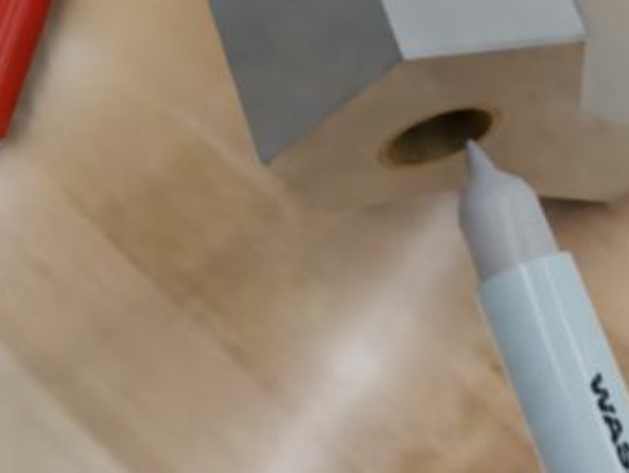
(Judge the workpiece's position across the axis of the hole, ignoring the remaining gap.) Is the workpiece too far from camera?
No
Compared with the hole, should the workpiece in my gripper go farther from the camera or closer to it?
It should go farther from the camera.
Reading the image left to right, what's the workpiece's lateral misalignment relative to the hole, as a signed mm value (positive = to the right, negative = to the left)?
+2.8 mm
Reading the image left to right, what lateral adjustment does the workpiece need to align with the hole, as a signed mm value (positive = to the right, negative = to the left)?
-2.8 mm
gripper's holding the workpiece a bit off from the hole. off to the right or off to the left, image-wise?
to the right
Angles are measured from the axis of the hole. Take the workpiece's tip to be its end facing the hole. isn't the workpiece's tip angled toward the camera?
yes
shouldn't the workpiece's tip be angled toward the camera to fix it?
no
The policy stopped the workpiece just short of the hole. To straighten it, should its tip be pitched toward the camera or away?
Its tip should be pitched away from the camera.
